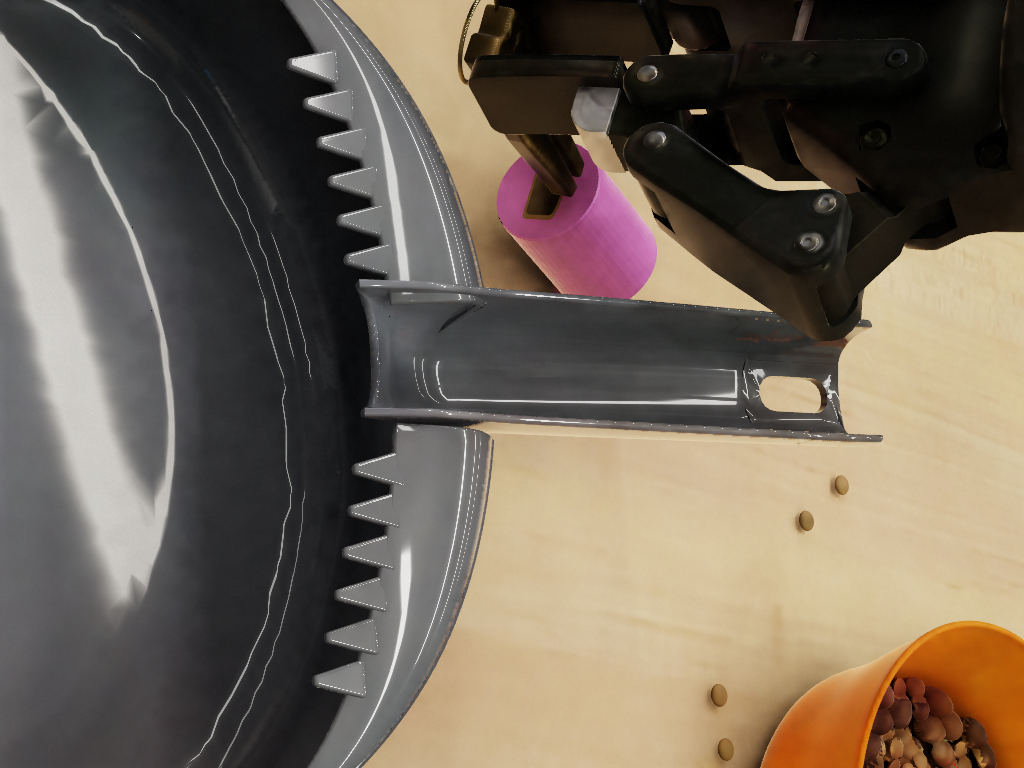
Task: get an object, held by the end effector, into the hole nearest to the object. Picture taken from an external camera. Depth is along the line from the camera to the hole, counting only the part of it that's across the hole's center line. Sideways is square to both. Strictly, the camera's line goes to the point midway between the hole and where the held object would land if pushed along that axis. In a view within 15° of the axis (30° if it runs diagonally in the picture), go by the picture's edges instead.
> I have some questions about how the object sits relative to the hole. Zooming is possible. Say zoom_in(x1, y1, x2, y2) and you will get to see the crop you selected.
zoom_in(480, 100, 630, 250)
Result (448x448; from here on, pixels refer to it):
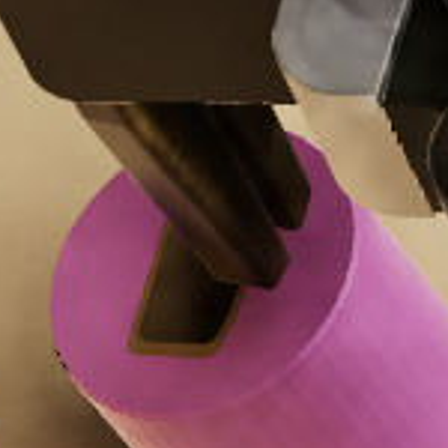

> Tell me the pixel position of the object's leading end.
x=265, y=243

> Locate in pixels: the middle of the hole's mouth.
x=200, y=267

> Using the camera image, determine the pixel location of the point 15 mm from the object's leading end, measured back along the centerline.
x=212, y=149

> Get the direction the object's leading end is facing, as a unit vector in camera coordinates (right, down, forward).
[0.31, 0.45, 0.84]

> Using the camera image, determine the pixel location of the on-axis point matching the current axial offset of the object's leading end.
x=185, y=249

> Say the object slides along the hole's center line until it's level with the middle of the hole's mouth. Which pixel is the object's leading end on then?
x=280, y=262

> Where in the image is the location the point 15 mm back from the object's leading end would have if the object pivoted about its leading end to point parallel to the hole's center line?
x=191, y=151

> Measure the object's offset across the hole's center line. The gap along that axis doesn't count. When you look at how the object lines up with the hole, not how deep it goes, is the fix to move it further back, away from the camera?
Yes

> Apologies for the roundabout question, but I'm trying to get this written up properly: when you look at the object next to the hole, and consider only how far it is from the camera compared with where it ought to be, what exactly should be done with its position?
Move it farther from the camera

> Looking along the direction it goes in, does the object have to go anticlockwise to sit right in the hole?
Yes

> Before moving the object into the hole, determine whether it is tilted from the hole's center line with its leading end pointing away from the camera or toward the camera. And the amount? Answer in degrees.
Away, 4.5 degrees

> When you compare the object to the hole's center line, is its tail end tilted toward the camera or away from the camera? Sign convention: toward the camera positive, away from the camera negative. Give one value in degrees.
4.5

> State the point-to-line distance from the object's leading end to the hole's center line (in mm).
7.4 mm
